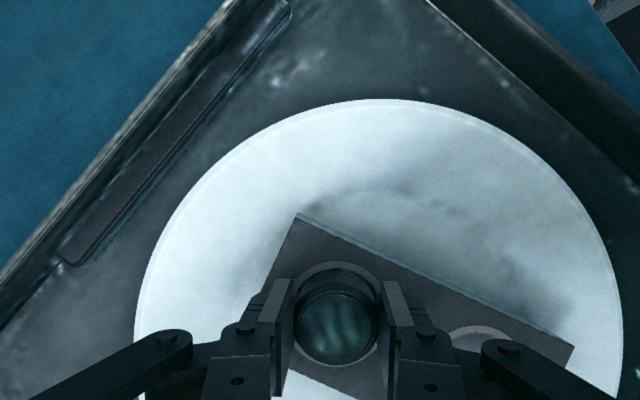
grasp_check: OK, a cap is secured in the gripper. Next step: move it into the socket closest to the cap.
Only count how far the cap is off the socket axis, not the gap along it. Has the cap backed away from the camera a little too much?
No
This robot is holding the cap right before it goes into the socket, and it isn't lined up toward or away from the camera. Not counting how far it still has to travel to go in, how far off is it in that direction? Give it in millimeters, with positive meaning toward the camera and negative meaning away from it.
+3.2 mm
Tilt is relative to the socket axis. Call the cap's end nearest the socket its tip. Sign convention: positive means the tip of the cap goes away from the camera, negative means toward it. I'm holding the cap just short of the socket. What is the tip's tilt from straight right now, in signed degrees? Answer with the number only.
-7
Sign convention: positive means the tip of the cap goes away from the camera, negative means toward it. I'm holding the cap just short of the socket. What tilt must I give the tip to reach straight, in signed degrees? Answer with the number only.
7
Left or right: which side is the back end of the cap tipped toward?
Left
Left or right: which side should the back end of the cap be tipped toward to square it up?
Right
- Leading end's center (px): (336, 308)
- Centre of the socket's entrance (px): (336, 314)
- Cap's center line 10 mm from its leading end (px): (335, 320)
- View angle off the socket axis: 16 degrees
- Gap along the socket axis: 3.5 mm
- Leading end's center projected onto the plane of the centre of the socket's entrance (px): (335, 305)
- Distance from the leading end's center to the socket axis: 3.2 mm
